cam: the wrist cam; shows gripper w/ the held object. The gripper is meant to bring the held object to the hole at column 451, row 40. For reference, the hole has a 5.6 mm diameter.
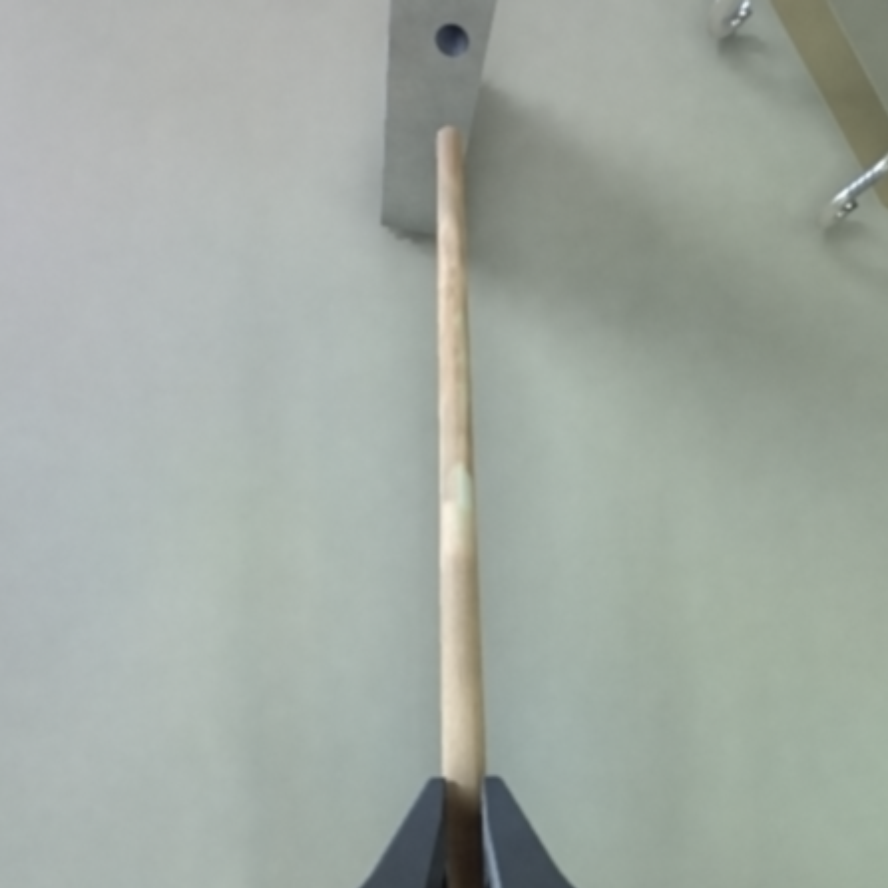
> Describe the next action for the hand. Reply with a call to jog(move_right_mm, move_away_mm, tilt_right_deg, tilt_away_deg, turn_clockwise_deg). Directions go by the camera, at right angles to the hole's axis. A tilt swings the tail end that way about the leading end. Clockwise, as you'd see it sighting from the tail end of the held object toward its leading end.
jog(-0.2, -8.9, -4, -1, 0)
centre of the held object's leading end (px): (449, 135)
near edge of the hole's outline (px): (452, 23)
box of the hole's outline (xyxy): [434, 23, 469, 57]
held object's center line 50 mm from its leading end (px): (456, 416)
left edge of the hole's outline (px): (434, 38)
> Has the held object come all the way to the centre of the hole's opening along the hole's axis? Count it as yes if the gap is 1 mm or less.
no
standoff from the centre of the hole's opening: 8.2 mm
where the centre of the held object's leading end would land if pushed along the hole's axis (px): (451, 89)
